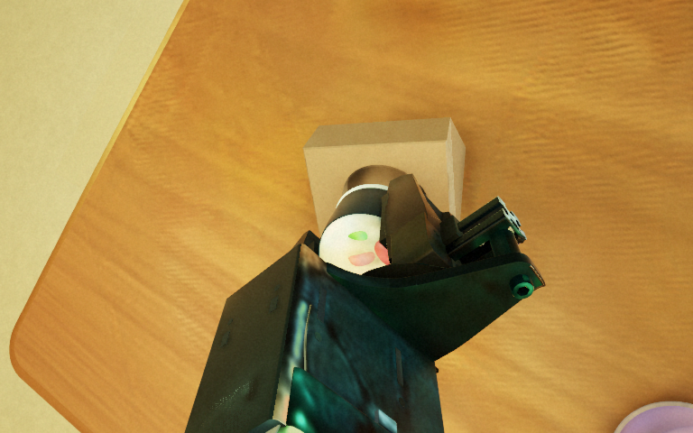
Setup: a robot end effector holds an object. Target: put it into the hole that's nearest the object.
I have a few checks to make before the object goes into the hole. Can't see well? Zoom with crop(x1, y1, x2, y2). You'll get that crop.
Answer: crop(320, 120, 510, 310)
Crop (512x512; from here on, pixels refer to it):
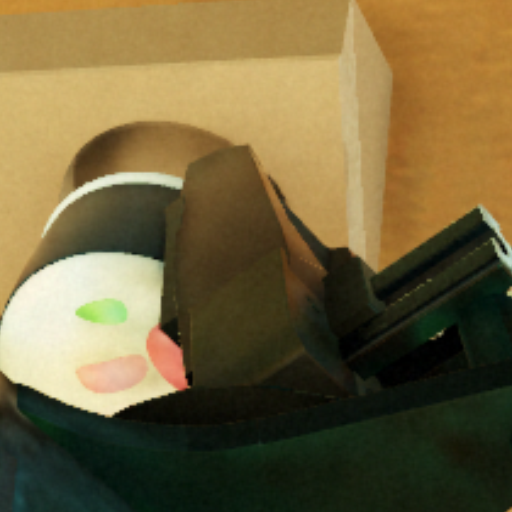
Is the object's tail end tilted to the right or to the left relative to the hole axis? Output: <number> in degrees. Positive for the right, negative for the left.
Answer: 1
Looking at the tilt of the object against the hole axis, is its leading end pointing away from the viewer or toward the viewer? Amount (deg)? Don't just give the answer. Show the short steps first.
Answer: Leading end at (157, 279)
30 mm back along its center line: (127, 387)
If it were straight, that would be at (116, 404)
The difference has a component of 18.9 px toward the viewer
At about 6.68 px/mm, that's 18.9 / 6.68 = 2.8 mm
Its tail end leans asin(2.8 / 30) = 5° that way, so its leading end points away from the viewer
Answer: 5 deg away
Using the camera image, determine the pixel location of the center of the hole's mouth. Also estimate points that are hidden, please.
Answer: (174, 229)
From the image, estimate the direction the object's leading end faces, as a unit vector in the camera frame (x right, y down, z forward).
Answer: [0.17, -0.42, 0.89]
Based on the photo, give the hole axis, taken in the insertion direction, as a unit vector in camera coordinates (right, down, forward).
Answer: [0.21, -0.49, 0.84]
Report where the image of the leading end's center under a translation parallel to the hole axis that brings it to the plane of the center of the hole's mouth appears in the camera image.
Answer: (173, 230)
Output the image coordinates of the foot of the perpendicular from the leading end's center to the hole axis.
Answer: (158, 277)
